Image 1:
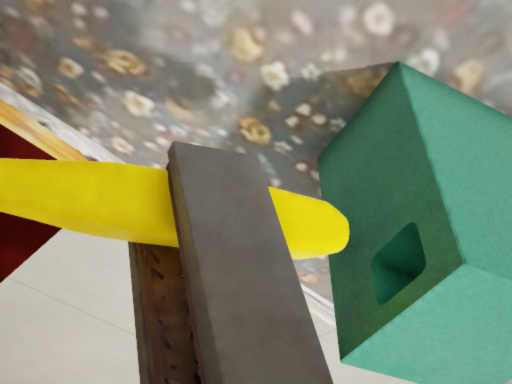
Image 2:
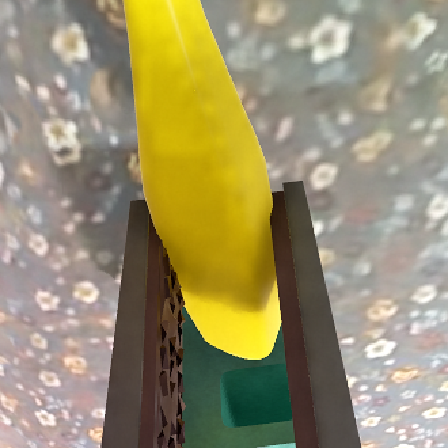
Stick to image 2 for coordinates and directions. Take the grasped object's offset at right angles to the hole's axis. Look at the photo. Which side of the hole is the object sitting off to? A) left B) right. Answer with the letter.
A
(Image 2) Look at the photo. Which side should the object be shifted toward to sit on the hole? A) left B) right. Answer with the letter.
B
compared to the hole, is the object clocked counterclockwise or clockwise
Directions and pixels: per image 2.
clockwise
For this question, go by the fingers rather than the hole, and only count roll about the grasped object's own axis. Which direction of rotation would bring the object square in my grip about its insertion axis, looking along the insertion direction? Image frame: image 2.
Counterclockwise
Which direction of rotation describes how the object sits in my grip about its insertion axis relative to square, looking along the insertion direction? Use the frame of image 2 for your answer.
Clockwise
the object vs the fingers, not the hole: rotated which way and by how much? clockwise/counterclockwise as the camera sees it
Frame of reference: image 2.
clockwise, 24°
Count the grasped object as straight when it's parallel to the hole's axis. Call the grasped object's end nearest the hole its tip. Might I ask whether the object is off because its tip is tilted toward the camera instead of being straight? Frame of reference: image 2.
No
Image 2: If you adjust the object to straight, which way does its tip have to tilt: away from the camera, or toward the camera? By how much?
Toward the camera, 13 degrees
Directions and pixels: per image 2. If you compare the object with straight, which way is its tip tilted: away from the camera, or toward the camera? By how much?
Away from the camera, 13 degrees
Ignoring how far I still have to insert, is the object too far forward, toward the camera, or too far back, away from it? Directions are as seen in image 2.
It's too far back.
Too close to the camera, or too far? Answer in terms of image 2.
Too far.
